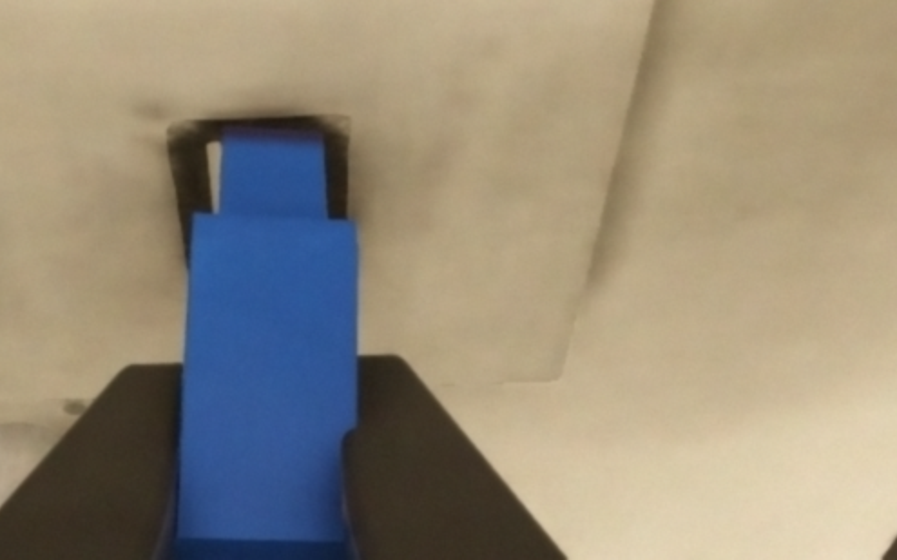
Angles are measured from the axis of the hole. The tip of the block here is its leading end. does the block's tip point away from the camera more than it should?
yes

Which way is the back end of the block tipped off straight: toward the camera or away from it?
The back end is tipped toward the camera.

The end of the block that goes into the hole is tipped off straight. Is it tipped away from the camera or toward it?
away

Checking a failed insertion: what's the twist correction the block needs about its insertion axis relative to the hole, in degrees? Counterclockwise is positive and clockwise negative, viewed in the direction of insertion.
6°

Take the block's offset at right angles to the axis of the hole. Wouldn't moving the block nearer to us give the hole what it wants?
No

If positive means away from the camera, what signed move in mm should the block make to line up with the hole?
+5 mm

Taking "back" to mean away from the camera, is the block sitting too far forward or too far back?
too far forward

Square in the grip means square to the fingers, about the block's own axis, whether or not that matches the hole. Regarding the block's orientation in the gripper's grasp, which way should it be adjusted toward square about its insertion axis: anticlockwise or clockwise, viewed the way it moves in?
Anticlockwise

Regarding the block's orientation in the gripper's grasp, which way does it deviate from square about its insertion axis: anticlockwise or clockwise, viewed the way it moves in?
Clockwise

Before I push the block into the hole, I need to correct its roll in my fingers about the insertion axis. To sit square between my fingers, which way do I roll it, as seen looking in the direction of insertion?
Counterclockwise
